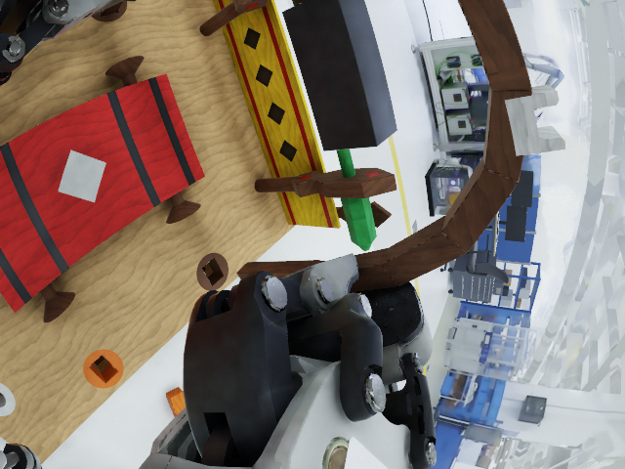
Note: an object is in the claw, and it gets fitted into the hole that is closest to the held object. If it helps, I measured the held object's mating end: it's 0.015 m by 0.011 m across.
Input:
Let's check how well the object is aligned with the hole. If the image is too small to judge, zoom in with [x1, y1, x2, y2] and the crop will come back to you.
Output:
[170, 210, 270, 310]
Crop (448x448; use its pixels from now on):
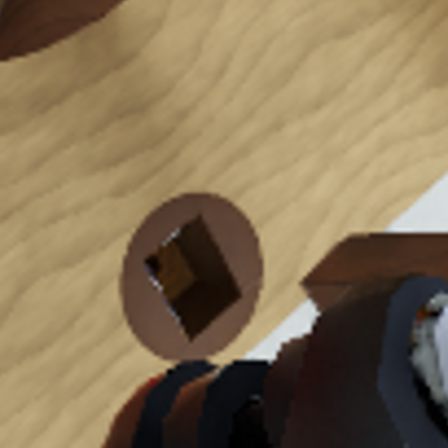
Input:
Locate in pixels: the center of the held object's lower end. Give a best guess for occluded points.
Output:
[338, 296]
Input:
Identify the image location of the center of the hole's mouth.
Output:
[194, 278]
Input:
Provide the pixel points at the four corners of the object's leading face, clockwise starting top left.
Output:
[334, 240], [381, 309], [343, 353], [294, 283]
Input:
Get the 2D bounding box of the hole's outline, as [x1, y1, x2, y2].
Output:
[145, 217, 240, 338]
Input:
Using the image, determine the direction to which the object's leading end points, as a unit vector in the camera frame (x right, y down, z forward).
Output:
[-0.77, 0.09, 0.63]
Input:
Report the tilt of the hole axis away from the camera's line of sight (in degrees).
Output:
35
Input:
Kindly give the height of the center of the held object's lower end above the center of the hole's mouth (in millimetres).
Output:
31.3
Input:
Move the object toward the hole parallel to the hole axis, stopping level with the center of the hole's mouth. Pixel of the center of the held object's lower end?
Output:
[217, 261]
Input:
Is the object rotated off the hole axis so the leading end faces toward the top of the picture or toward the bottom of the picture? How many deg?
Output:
8° down
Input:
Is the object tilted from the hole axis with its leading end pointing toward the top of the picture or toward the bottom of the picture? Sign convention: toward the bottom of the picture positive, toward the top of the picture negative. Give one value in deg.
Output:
8
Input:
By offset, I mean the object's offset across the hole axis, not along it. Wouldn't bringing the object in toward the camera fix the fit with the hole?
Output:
Yes
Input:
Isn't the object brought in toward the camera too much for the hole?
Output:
No
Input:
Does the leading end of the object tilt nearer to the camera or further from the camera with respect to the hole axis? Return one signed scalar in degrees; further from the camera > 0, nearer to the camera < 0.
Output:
5
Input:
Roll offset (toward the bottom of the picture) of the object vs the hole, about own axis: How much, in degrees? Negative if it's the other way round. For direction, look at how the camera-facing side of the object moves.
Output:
4
